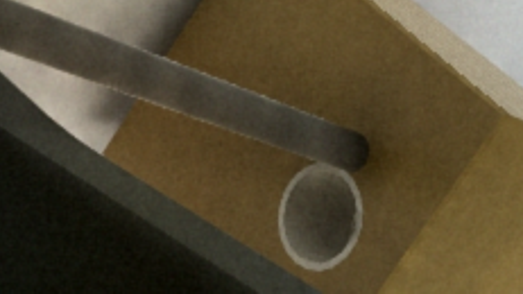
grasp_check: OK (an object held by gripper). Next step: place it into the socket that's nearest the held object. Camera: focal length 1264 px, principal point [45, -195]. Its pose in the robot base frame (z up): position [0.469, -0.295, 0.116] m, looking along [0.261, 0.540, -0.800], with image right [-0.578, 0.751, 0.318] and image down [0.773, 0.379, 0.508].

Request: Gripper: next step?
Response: Shift the object 7.5 mm down in the image and 2.4 mm away from the camera. Then slide it straight in.
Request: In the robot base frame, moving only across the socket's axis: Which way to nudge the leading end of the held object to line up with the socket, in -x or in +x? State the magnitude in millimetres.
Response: +x, 7.6 mm
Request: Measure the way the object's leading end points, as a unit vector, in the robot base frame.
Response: [0.01, 1.00, -0.02]
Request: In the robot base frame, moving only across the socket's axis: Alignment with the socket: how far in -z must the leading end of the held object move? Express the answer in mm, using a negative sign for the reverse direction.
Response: -2.0
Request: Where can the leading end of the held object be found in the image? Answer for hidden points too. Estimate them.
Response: [352, 152]
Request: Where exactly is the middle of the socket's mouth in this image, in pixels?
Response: [319, 215]
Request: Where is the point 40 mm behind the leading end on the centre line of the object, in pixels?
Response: [82, 52]
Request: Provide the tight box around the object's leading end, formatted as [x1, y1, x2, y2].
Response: [335, 131, 369, 172]
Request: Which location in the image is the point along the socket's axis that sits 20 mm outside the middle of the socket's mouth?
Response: [191, 174]
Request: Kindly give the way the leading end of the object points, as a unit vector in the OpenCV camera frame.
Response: [0.74, 0.38, 0.55]
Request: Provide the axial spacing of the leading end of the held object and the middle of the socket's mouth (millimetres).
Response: 0.5 mm
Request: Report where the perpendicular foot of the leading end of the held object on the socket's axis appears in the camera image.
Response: [316, 214]
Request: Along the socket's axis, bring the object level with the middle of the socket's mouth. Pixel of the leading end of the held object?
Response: [355, 153]
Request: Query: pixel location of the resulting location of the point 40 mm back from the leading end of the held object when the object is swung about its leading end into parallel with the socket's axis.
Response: [78, 50]
